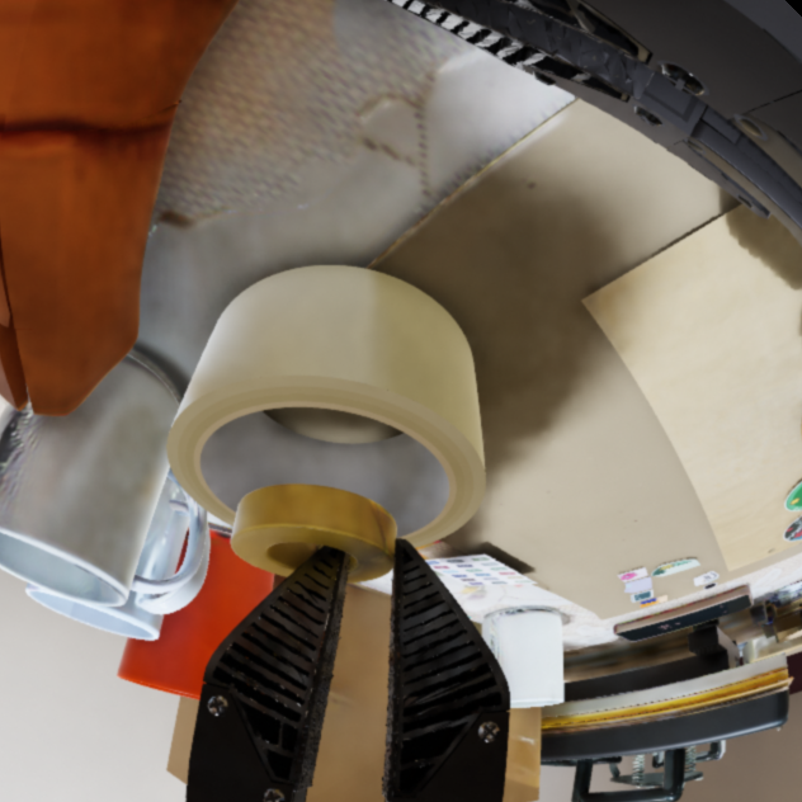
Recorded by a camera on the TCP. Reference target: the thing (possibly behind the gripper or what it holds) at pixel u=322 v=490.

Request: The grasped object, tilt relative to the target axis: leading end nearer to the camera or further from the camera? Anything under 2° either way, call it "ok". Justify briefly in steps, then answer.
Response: Leading end at (316,521)
10 mm back along its center line: (312,553)
If it were straight, that would be at (311,552)
The difference has a component of 0.7 px further from the camera
At about 1.32 px/mm, that's 0.7 / 1.32 = 0.5 mm
Its back end leans asin(0.5 / 10) = 3° that way, so its leading end points nearer to the camera
Answer: nearer
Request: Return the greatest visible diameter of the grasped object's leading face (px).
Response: 160
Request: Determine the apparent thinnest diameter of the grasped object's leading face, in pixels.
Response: 64
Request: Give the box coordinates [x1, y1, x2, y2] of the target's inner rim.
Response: [199, 407, 449, 543]
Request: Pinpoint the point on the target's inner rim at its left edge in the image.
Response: (200,471)
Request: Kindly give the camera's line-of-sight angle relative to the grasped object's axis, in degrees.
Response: 67
